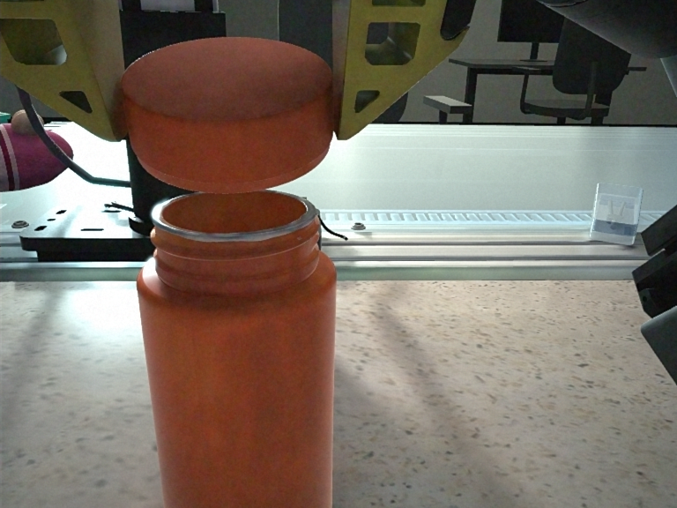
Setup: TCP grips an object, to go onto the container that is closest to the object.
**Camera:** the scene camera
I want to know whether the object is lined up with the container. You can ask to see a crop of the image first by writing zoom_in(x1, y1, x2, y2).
zoom_in(80, 30, 410, 360)
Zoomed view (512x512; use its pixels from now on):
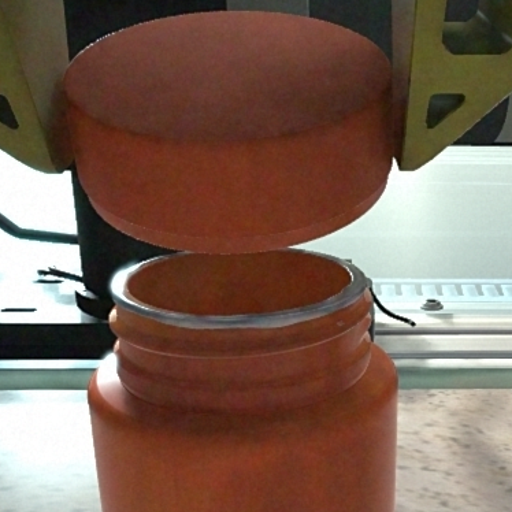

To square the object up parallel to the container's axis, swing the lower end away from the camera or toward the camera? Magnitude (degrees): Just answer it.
Toward, 18°

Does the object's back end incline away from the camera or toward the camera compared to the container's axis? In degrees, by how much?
Toward, 18°

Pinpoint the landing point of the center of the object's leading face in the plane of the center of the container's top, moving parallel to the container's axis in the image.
[245, 260]

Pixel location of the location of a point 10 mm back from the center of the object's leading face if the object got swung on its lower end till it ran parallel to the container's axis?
[238, 110]

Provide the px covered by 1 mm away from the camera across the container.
1.8

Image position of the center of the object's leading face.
[241, 171]

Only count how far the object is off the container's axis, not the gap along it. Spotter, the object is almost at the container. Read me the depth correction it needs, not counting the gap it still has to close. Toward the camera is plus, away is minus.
+10.0 mm

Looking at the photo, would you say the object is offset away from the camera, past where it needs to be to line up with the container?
Yes

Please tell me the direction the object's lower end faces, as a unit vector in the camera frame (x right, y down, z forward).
[-0.03, 0.76, 0.64]

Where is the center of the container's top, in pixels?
[241, 277]

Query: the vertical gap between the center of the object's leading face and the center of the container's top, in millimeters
15.6 mm
